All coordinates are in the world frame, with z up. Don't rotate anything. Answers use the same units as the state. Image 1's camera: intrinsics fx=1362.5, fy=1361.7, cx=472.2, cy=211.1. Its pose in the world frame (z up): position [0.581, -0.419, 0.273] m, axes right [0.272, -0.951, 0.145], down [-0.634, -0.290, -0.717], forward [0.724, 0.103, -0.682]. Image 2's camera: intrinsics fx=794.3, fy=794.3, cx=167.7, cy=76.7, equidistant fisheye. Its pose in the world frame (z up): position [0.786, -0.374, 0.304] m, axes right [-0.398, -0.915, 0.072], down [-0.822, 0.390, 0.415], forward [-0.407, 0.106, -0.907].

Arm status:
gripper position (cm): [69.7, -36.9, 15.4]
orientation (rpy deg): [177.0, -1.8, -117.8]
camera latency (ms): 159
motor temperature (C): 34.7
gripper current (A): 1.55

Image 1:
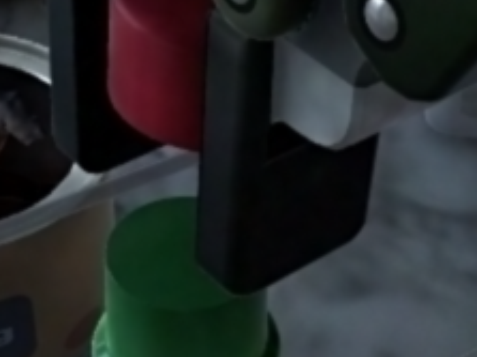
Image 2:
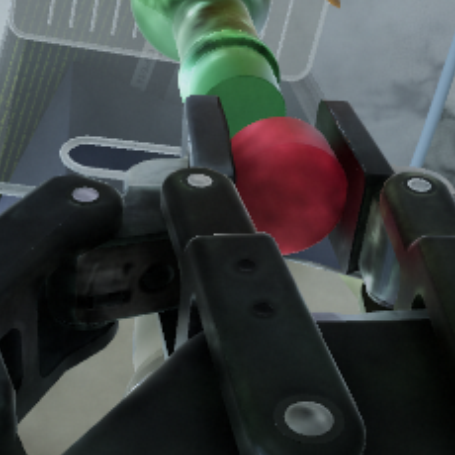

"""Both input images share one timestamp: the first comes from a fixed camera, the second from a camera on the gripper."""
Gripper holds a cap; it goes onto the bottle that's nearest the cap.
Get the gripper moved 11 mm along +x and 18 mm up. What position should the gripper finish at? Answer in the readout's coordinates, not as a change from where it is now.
[70.8, -36.9, 17.2]
